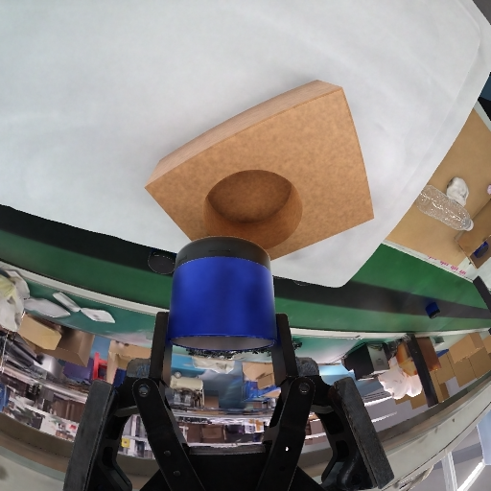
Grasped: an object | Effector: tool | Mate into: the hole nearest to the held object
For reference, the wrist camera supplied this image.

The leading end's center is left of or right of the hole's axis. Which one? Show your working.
Leading end at (223, 257), hole at (253, 215)
Gap along the axis ≈ 13.6 mm
Pushed straight in, it lands at (223, 243)
Its miss has a component of 31.2 px left
Scale that way ≈ 1.57 px/mm
Offset = 31.2 / 1.57 = 19.9 mm
Final answer: left
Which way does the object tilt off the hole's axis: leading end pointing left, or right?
right
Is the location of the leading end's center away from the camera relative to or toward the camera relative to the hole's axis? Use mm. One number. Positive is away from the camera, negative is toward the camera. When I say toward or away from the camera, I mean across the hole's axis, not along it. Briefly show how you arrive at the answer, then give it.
Leading end at (223, 257), hole at (253, 215)
Gap along the axis ≈ 13.6 mm
Pushed straight in, it lands at (223, 243)
Its miss has a component of 25.5 px away from the camera
Scale that way ≈ 1.21 px/mm
Offset = 25.5 / 1.21 = 21.1 mm
Final answer: 21.1
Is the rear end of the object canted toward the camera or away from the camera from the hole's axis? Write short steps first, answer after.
If it were straight, the object would be seen about 46° from end-on
It's seen about 61° from end-on
Its rear end leans 61 - 46 = 15° away from the camera, so its leading end points toward the camera
Final answer: away
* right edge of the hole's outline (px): (302, 213)
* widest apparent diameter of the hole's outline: 101 px
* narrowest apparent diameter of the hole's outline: 81 px
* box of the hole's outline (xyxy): [202, 169, 302, 252]
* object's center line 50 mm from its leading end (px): (222, 338)
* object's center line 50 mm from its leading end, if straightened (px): (223, 330)
